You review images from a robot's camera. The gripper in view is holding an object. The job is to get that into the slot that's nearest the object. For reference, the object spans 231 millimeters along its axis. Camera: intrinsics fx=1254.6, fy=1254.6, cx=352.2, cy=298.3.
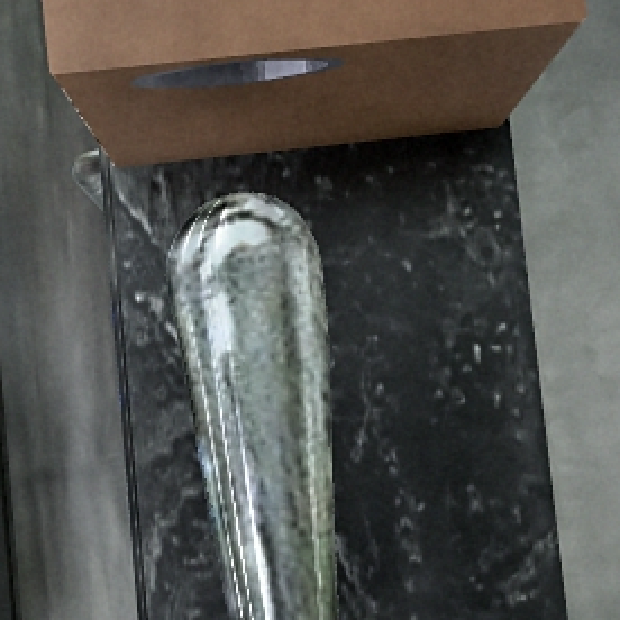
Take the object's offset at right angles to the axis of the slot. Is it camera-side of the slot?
Yes.
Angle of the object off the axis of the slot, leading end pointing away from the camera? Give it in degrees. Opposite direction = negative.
+15
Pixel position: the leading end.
(239, 195)
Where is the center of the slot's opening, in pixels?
(238, 73)
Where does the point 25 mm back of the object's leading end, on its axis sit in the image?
(255, 357)
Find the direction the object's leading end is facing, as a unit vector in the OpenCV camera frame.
[-0.12, -0.94, 0.33]
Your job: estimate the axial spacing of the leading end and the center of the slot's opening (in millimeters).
20.4 mm
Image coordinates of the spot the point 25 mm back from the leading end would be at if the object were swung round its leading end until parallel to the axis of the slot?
(258, 364)
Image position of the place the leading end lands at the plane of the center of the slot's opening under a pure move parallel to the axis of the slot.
(223, 60)
